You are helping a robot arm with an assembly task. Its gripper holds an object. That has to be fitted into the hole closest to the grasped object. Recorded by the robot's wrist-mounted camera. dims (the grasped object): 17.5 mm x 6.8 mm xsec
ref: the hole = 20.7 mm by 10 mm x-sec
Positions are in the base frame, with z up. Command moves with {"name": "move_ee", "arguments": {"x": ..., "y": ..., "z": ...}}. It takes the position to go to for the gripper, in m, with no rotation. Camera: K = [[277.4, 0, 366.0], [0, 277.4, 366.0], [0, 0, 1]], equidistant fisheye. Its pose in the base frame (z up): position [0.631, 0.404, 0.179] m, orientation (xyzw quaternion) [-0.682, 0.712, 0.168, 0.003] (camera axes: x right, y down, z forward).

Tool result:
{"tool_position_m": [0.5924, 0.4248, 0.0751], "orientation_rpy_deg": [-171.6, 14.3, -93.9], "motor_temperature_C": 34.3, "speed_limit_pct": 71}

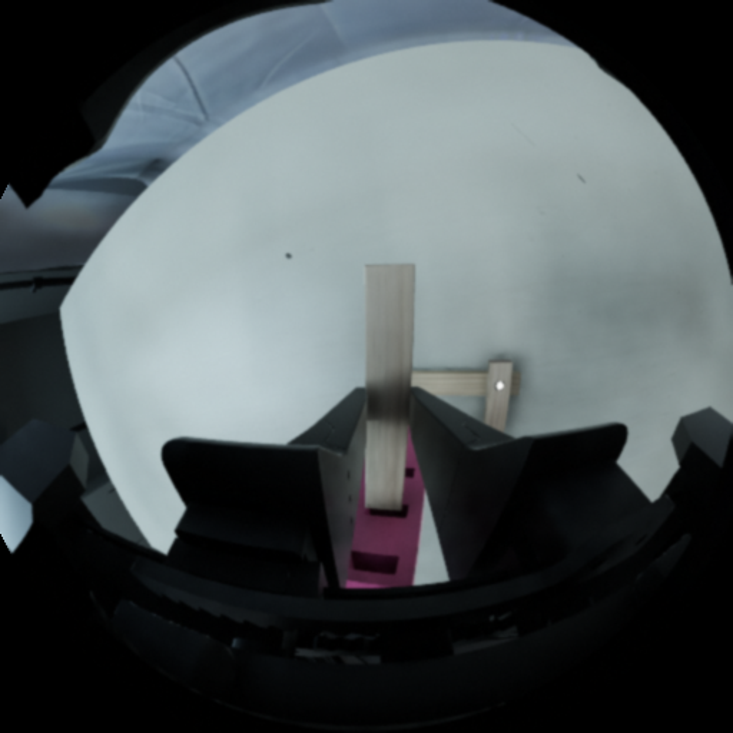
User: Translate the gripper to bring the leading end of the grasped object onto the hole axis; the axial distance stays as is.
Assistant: {"name": "move_ee", "arguments": {"x": 0.5924, "y": 0.4229, "z": 0.0770}}

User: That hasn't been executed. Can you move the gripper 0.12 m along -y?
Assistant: {"name": "move_ee", "arguments": {"x": 0.5924, "y": 0.3048, "z": 0.0751}}
